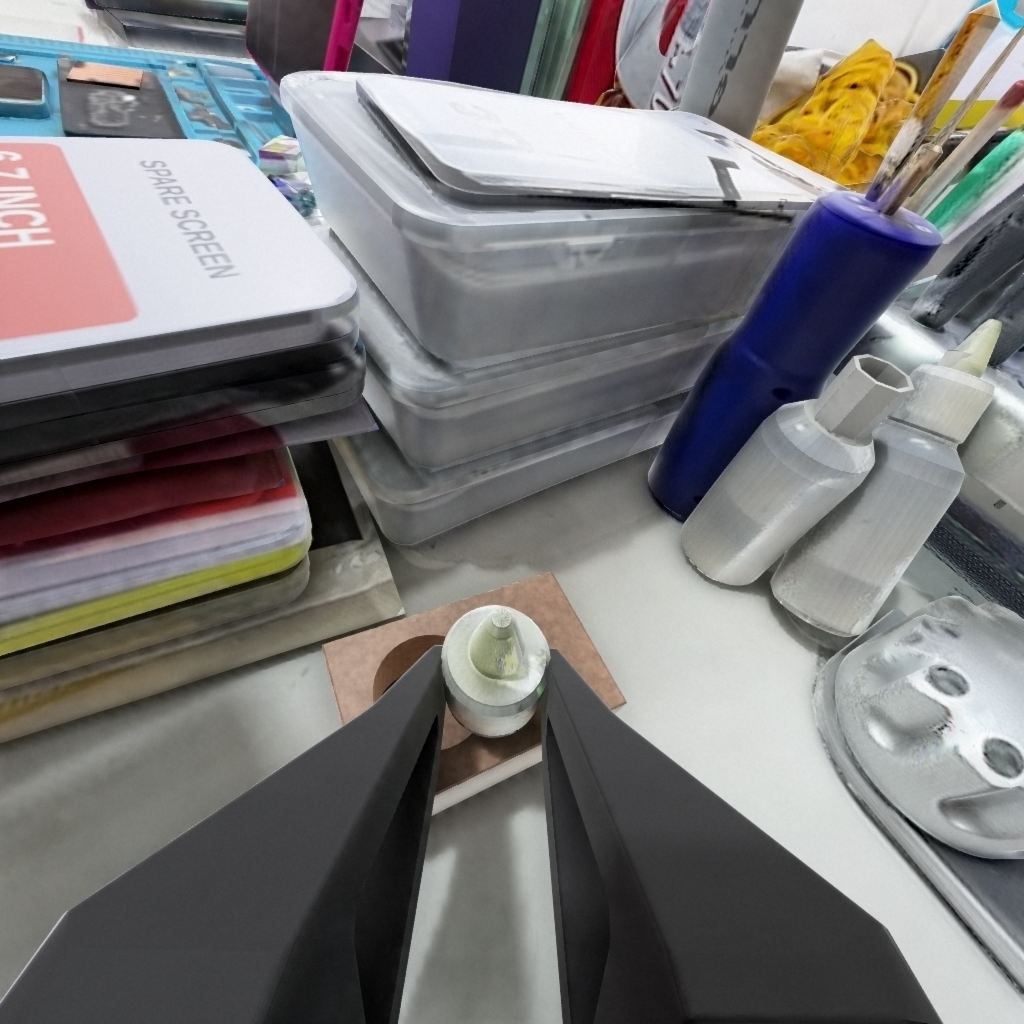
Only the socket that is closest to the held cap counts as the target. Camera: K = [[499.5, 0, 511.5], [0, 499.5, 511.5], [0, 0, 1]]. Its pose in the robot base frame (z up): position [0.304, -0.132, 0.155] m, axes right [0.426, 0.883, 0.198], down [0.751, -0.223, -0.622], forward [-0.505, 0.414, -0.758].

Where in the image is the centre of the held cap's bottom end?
[491, 686]
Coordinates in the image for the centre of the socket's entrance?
[431, 688]
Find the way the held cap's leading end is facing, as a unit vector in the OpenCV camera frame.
[-0.06, 0.59, 0.80]
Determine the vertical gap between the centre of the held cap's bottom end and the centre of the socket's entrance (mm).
7.3 mm
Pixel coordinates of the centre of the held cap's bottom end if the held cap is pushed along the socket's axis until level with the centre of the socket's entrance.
[486, 697]
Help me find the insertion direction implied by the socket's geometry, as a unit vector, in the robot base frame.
[0.00, 0.00, -1.00]
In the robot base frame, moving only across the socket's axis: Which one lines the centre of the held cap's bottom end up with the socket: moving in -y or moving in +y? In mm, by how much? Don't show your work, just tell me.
-y, 11.8 mm
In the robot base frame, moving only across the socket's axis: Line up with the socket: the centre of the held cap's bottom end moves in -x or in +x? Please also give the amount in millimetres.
-x, 6.9 mm
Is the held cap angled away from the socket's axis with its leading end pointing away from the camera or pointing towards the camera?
away
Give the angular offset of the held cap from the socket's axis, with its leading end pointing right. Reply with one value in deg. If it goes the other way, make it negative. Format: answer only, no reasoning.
7
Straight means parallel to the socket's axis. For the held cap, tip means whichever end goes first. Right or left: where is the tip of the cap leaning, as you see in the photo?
right
